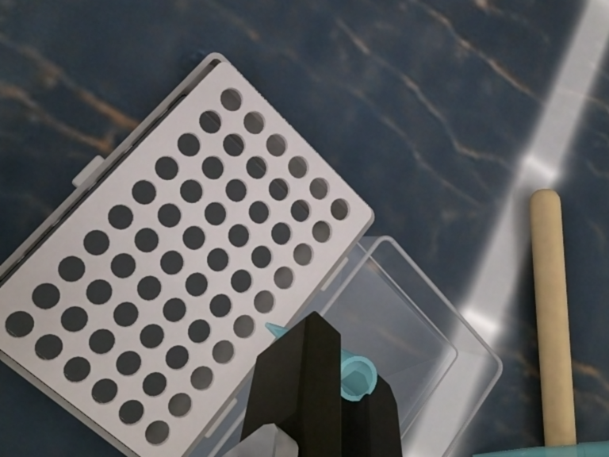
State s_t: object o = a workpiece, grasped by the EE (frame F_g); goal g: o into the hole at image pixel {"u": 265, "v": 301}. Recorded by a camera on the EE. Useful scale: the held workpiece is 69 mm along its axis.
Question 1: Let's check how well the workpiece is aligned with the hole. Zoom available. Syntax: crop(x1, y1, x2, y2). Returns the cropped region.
crop(200, 270, 320, 390)
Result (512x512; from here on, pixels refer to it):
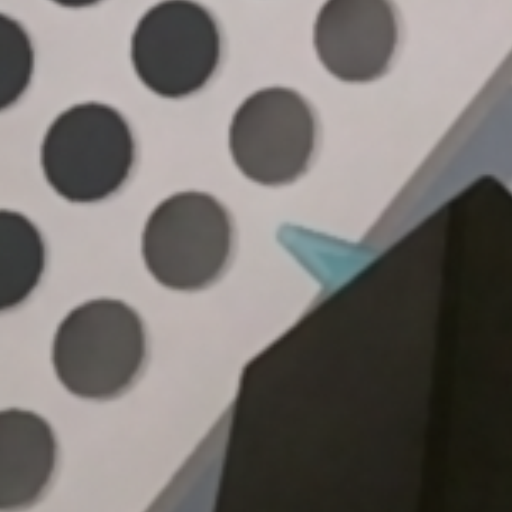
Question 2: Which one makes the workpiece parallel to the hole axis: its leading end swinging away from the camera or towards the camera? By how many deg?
towards, 3°
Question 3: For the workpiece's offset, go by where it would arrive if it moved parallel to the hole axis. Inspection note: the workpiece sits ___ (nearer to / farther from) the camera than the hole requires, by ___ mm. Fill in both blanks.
Nearer to, 2.6 mm
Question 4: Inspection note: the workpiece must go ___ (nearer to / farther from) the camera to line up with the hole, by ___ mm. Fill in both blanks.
Farther from, 2.6 mm
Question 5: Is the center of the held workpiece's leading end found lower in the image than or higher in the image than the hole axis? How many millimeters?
lower, 6.8 mm
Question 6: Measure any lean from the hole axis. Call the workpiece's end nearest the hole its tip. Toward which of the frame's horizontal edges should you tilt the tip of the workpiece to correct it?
Toward the bottom edge
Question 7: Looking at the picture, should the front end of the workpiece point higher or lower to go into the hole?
lower
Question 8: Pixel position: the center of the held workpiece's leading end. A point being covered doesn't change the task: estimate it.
(286, 234)
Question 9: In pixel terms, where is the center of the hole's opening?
(276, 136)
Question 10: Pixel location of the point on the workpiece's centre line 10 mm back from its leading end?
(325, 256)
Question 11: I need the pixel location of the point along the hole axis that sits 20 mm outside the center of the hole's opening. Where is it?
(370, 157)
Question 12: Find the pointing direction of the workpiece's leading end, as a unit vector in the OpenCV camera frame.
[-0.32, -0.02, 0.95]
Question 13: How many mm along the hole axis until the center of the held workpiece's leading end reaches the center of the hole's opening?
14.4 mm
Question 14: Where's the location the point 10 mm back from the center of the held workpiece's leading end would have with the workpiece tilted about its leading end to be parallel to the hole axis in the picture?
(334, 249)
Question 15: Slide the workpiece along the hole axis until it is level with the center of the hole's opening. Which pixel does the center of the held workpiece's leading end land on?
(223, 214)
